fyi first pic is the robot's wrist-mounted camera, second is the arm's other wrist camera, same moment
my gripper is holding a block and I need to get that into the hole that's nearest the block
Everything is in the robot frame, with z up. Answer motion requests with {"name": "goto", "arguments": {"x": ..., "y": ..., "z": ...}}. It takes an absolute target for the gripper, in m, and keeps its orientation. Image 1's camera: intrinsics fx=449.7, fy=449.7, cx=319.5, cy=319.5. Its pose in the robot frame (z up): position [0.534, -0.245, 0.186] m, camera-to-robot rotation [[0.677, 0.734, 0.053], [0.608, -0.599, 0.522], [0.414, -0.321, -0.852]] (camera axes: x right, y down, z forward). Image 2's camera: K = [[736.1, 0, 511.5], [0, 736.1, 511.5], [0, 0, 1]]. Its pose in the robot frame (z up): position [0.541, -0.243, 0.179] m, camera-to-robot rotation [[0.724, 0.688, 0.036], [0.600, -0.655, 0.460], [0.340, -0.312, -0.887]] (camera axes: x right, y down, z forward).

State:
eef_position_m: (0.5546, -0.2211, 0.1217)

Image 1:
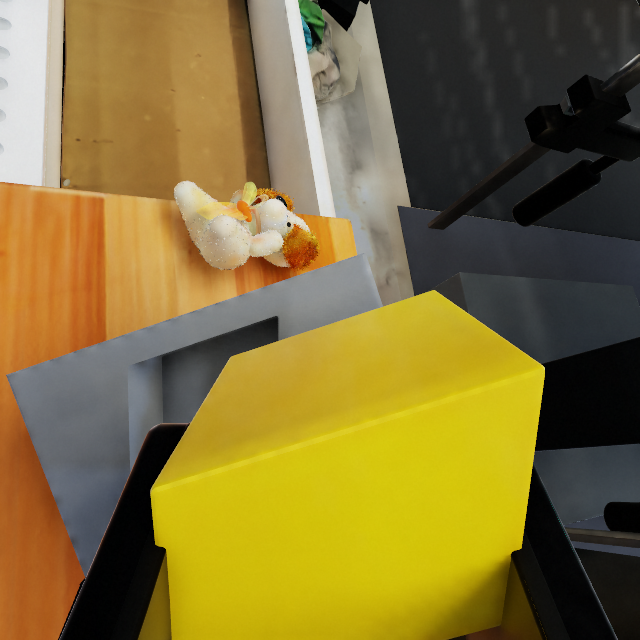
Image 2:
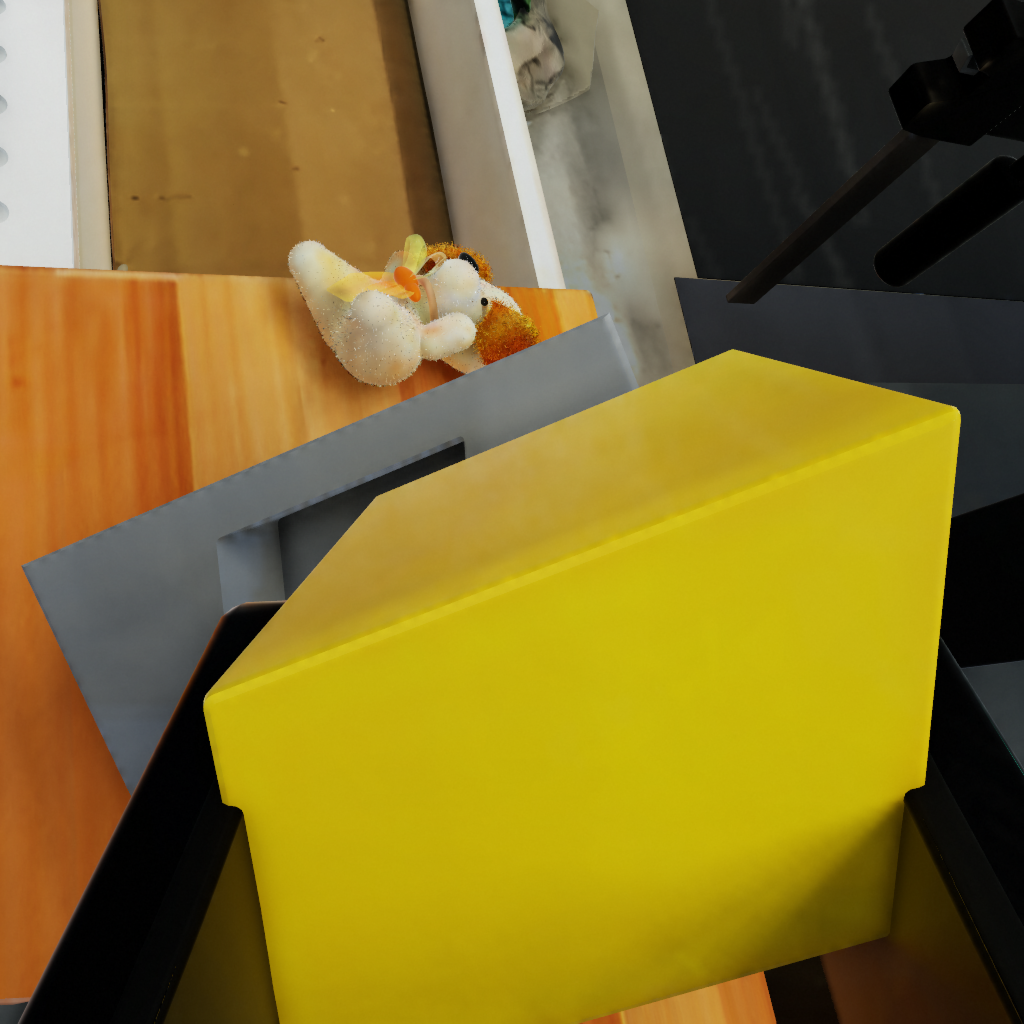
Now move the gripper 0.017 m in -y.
{"name": "goto", "arguments": {"x": 0.5546, "y": -0.2381, "z": 0.1217}}
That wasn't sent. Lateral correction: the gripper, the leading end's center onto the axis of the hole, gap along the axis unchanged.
{"name": "goto", "arguments": {"x": 0.5390, "y": -0.2440, "z": 0.1061}}
